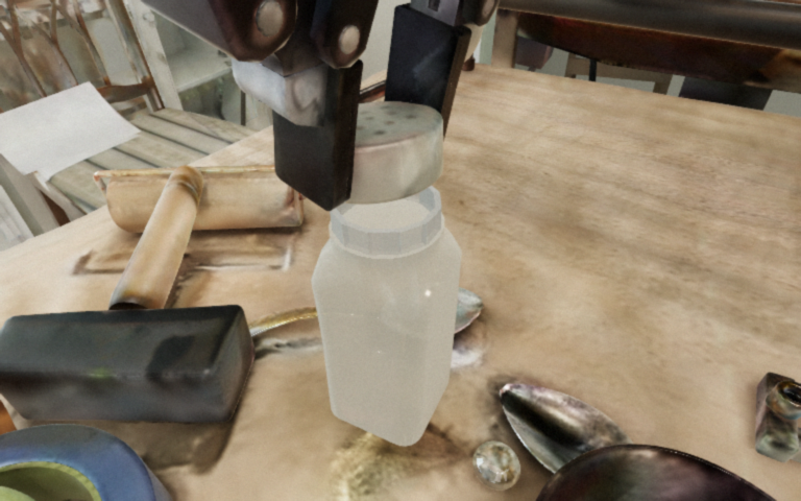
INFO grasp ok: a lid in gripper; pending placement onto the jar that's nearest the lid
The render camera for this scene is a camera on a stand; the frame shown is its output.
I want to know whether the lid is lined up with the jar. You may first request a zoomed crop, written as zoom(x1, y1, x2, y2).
zoom(260, 70, 510, 320)
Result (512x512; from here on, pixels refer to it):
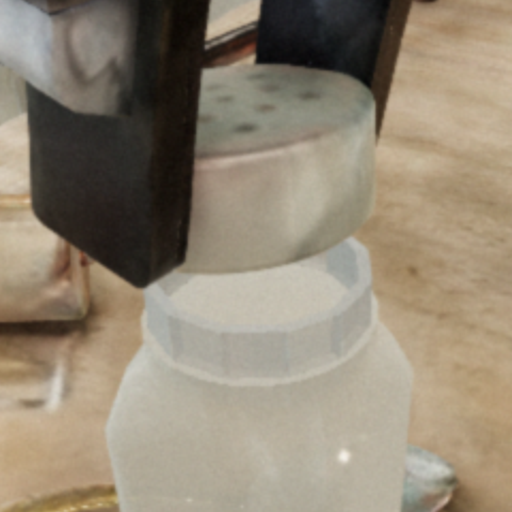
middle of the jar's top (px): [257, 265]
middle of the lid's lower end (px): [238, 210]
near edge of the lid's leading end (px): [239, 277]
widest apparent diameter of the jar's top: 229 px
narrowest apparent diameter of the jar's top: 122 px
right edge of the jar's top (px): [372, 260]
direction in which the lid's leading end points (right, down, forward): [0.07, 0.82, 0.56]
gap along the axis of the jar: 10.3 mm
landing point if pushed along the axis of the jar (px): [241, 270]
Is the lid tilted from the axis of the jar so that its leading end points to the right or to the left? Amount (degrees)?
right, 3°
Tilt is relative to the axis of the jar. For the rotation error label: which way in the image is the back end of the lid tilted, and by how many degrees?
Left, 3°
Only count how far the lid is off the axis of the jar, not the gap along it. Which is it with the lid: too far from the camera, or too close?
Too close to the camera, 1.1 mm.
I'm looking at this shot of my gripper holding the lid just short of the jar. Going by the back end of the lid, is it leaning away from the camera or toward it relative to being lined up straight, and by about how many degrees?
Away from the camera, 4°
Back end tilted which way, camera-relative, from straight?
Away from the camera.
